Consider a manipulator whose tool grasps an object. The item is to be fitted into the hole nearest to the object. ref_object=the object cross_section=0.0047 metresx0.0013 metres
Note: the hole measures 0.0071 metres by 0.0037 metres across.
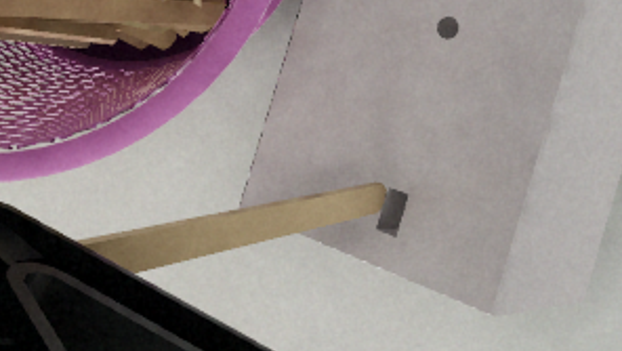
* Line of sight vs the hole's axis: 25°
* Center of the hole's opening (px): (392,212)
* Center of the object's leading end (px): (381,196)
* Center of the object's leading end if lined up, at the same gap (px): (385,211)

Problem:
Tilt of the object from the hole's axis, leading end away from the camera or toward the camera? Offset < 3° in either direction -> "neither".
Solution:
neither

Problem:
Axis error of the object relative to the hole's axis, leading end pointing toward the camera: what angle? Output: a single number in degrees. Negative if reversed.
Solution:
-1

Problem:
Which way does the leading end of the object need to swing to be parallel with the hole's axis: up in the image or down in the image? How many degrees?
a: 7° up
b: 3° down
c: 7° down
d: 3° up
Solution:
c

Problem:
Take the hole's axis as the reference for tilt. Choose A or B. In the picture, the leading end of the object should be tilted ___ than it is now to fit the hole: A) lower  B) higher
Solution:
A
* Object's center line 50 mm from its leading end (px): (214,233)

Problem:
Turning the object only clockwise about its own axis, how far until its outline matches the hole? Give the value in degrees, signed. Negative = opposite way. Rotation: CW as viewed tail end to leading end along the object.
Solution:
2
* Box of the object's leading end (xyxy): [374, 181, 388, 211]
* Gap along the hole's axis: 2 mm
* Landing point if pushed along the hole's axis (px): (387,196)
